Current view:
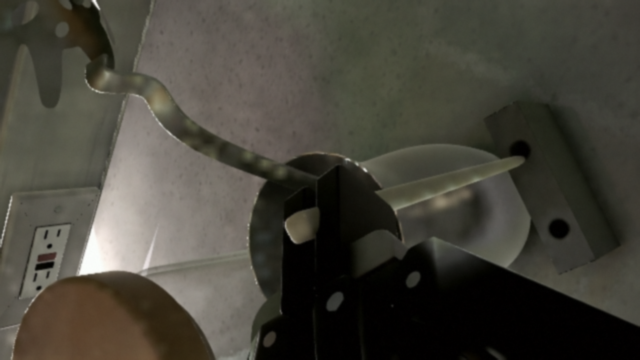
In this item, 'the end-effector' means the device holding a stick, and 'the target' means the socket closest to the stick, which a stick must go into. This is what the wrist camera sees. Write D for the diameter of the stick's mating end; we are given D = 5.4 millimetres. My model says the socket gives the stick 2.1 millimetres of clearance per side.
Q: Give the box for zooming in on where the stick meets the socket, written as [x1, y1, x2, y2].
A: [470, 100, 570, 200]
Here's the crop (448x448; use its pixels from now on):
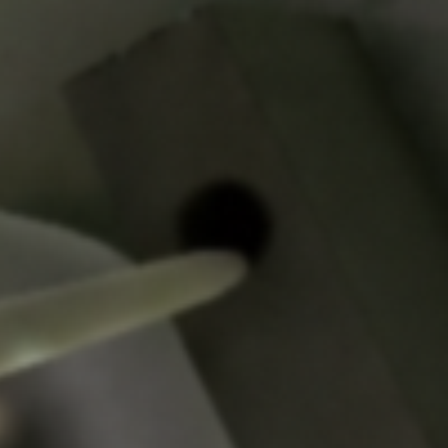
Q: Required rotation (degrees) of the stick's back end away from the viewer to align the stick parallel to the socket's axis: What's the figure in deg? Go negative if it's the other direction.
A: +7
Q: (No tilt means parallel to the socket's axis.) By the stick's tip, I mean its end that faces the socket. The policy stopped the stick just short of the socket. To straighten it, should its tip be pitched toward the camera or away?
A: Its tip should be pitched toward the camera.
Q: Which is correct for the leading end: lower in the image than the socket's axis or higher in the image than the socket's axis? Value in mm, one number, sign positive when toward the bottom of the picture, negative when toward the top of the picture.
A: +4
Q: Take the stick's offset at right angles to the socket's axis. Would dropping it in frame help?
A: No
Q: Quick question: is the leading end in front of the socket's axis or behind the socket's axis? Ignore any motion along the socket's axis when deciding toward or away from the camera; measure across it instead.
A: In front
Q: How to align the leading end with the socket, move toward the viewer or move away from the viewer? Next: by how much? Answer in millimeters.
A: Away, 2 mm
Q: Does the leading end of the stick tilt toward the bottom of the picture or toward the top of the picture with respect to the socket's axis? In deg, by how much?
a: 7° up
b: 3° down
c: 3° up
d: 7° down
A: c
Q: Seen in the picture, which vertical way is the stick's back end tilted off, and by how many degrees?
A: Down, 3°
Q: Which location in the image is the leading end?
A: (236, 265)
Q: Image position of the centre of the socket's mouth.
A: (224, 227)
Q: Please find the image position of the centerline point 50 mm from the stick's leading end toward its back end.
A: (128, 298)
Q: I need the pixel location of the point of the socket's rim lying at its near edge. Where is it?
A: (266, 224)
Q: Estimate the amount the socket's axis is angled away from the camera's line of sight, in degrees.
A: 19°
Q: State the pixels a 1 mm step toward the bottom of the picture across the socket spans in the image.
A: 8.8
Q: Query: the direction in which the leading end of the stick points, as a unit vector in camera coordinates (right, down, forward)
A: [0.47, -0.09, 0.88]
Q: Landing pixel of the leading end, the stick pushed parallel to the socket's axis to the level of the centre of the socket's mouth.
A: (243, 264)
